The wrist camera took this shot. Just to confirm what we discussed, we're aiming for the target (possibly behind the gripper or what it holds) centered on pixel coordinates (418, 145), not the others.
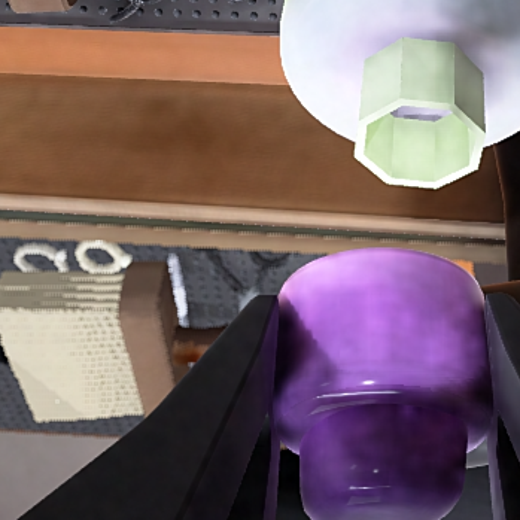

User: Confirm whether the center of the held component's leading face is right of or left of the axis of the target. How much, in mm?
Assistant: Left, 4.5 mm

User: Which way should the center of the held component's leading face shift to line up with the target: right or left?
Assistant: Right

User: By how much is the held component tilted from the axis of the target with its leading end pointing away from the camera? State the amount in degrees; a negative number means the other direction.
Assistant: -4.0

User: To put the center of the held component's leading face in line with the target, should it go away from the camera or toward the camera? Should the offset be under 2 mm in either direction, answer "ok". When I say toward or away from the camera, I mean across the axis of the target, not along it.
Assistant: Away

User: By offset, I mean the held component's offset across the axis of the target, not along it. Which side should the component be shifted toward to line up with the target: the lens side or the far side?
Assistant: the far side

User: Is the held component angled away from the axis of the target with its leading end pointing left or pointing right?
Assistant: Left

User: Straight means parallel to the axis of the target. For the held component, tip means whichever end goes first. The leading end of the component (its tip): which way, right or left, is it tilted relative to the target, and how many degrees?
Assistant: Left, 4.8°
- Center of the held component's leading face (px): (380, 299)
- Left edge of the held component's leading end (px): (276, 300)
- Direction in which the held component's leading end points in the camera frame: [-0.01, -0.74, 0.67]
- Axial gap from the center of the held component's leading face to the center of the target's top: 34.4 mm
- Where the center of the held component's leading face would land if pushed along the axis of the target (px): (392, 115)
